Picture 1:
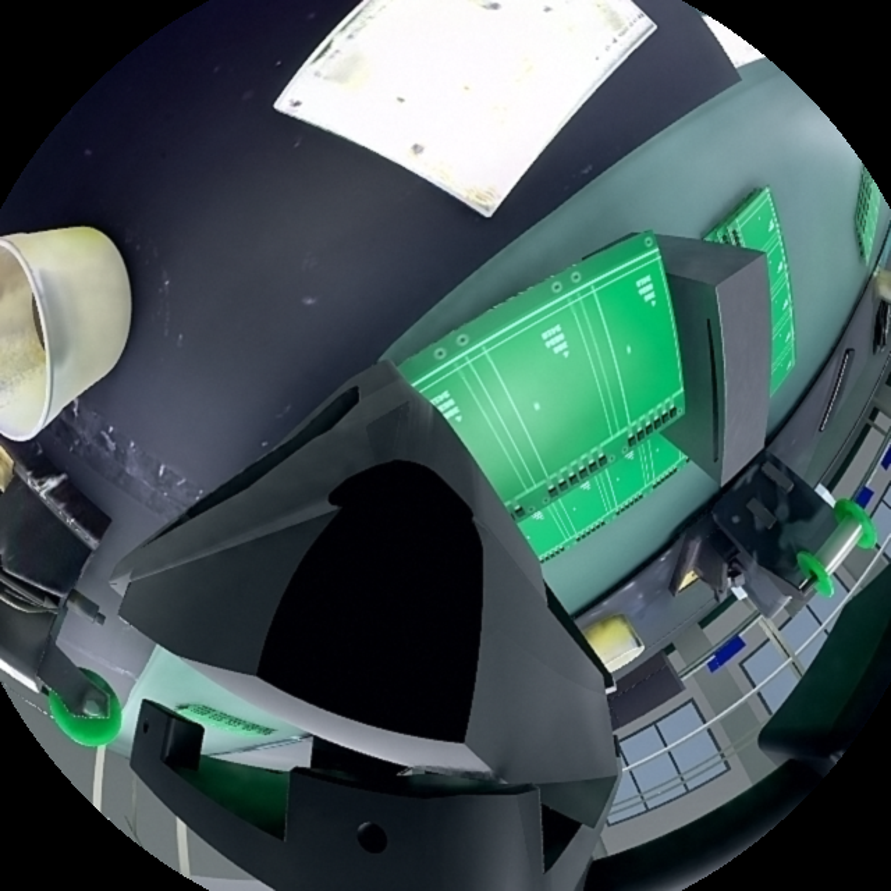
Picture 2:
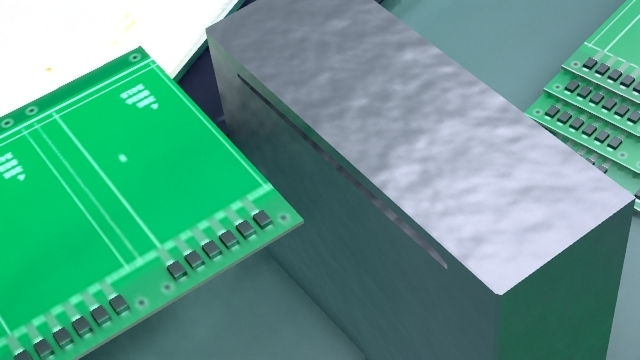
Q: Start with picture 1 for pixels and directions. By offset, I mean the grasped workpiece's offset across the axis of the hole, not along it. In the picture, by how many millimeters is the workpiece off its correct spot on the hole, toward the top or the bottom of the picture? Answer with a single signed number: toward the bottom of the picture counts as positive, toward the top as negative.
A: -31 mm
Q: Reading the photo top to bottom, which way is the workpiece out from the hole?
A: Toward the top
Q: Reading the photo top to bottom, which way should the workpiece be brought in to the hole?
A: Toward the bottom
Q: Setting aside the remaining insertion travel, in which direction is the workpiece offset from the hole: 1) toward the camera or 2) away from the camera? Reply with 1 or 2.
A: 1
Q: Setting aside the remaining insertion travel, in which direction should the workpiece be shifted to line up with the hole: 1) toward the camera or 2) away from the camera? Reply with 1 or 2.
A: 2
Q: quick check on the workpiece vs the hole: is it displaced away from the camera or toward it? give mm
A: toward the camera, 21 mm
